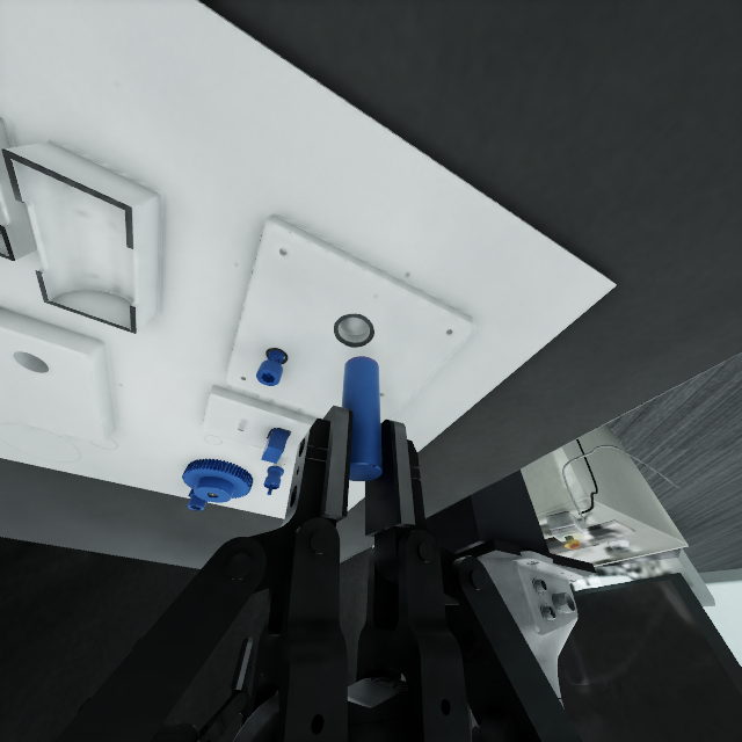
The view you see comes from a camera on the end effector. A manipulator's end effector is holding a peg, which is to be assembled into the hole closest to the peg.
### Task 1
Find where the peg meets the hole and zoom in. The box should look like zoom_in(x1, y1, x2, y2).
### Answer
zoom_in(250, 280, 480, 510)
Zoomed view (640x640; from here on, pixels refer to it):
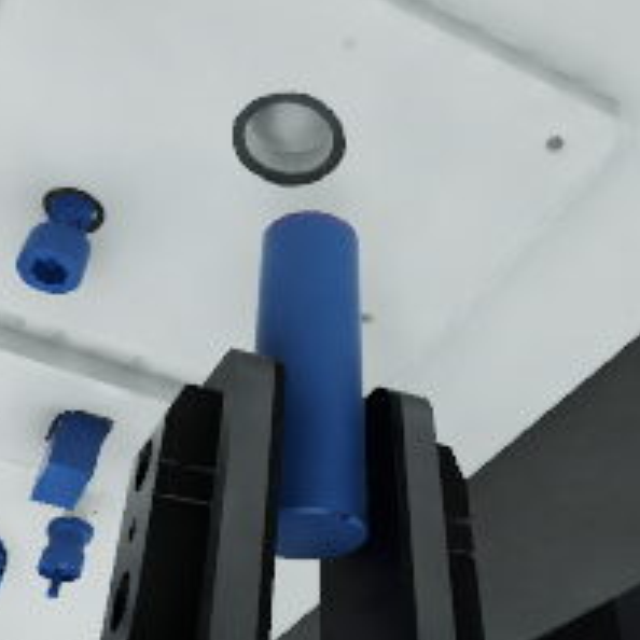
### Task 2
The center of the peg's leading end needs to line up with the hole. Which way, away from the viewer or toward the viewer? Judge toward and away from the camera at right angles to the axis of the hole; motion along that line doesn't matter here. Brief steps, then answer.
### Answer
Leading end at [310, 242], hole at [288, 140]
Gap along the axis ≈ 29.9 mm
Pushed straight in, it lands at [319, 135]
Its miss has a component of 8.7 px toward the viewer
Scale that way ≈ 4.28 px/mm
Offset = 8.7 / 4.28 = 2.0 mm
Final answer: Away
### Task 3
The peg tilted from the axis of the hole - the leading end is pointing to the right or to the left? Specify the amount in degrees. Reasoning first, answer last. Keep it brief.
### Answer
Leading end at [310, 242]
30 mm back along its center line: [307, 401]
If it were straight, that would be at [298, 389]
The difference has a component of 10.3 px to the right
At about 7.15 px/mm, that's 10.3 / 7.15 = 1.4 mm
Its tail end leans asin(1.4 / 30) = 3° that way, so its leading end points to the left
Final answer: 3 deg left
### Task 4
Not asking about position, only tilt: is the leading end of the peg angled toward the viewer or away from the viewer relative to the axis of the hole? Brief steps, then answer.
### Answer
Leading end at [310, 242]
30 mm back along its center line: [307, 401]
If it were straight, that would be at [298, 389]
The difference has a component of 12.3 px away from the viewer
At about 4.35 px/mm, that's 12.3 / 4.35 = 2.8 mm
Its tail end leans asin(2.8 / 30) = 5° that way, so its leading end points toward the viewer
Final answer: Toward
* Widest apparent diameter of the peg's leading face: 97 px
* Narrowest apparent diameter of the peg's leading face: 64 px
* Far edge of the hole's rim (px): [285, 175]
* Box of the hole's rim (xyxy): [244, 102, 333, 175]
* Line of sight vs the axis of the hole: 36 deg
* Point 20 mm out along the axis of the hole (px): [280, 208]
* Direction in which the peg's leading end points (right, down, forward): [0.00, -0.76, 0.65]
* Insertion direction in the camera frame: [0.03, -0.69, 0.73]
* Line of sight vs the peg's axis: 48 deg
